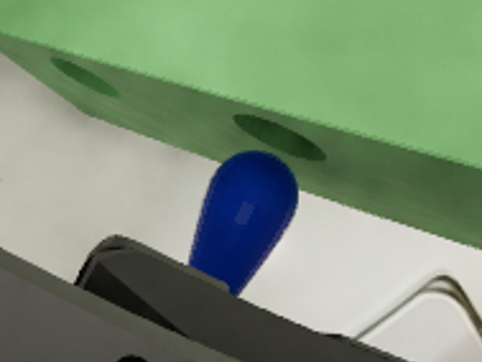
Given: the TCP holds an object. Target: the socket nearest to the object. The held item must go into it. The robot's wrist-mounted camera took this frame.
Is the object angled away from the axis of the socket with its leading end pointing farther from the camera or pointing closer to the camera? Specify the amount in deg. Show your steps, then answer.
If it were straight, the object would be seen about 78° from end-on
It's seen about 93° from end-on
Its rear end leans 93 - 78 = 15° farther from the camera, so its leading end points closer to the camera
Answer: closer, 15 degrees
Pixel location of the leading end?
(272, 154)
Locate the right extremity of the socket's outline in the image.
(325, 159)
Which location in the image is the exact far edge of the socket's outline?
(274, 148)
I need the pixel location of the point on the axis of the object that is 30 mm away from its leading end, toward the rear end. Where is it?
(218, 268)
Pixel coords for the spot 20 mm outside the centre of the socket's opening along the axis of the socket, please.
(242, 217)
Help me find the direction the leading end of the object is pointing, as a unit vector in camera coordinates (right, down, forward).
[0.41, -0.91, 0.02]
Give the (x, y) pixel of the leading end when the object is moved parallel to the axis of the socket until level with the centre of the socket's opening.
(278, 141)
